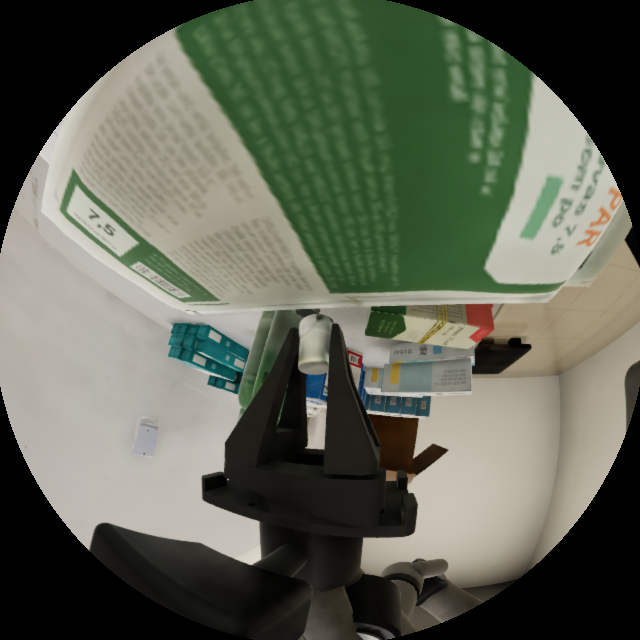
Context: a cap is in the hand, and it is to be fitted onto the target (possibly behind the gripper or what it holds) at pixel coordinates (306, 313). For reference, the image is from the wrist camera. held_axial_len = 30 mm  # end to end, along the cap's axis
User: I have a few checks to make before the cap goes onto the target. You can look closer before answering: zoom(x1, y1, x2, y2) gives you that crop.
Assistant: zoom(270, 290, 370, 390)
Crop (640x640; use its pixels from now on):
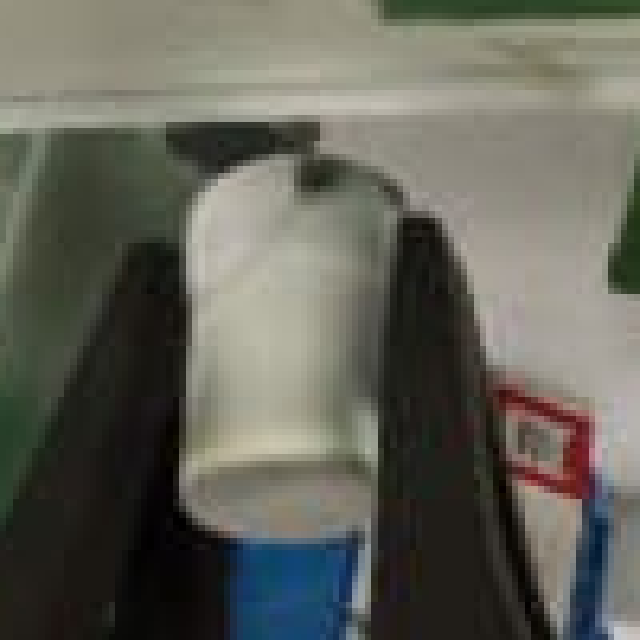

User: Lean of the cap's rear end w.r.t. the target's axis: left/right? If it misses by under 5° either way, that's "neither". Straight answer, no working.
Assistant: right

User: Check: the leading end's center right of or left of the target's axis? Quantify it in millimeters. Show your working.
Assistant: Leading end at [299, 218], target at [231, 148]
Gap along the axis ≈ 6.0 mm
Pushed straight on, it lands at [312, 162]
Its miss has a component of 82.1 px right
Scale that way ≈ 10.33 px/mm
Offset = 82.1 / 10.33 = 7.9 mm
Answer: 7.9 mm right

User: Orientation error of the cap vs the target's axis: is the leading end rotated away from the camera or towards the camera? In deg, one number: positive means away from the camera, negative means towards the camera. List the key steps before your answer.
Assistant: If it were straight, the cap would be seen about 67° from end-on
It's seen about 54° from end-on
Its rear end leans 67 - 54 = 13° towards the camera, so its leading end points away from the camera
Answer: 13

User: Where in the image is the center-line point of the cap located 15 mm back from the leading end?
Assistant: [290, 355]

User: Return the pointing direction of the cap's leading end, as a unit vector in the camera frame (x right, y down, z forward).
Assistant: [0.05, -0.80, 0.60]

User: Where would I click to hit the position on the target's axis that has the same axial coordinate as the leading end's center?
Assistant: [217, 203]
